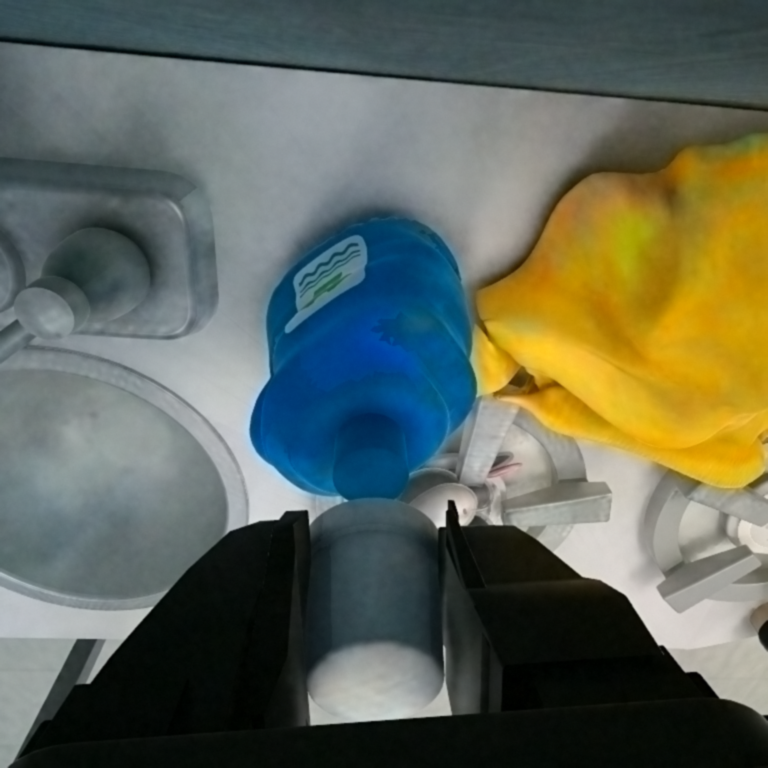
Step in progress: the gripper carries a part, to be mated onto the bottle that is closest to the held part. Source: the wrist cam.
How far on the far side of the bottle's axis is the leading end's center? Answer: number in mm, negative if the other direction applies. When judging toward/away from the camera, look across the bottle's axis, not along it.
+3
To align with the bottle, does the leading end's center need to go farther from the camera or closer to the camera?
closer
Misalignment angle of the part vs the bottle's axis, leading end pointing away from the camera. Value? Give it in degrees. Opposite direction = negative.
+1
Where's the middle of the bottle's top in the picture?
(370, 478)
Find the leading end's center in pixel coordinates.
(371, 550)
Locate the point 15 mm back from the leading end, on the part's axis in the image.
(373, 626)
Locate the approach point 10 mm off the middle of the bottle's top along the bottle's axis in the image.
(371, 514)
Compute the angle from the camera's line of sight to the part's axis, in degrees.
47
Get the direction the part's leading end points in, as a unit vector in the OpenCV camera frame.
[-0.04, -0.48, 0.88]
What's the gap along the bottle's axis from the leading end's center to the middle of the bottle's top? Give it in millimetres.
16 mm
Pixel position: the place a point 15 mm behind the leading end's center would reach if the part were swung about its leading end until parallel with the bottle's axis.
(373, 627)
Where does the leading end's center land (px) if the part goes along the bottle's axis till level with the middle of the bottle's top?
(370, 489)
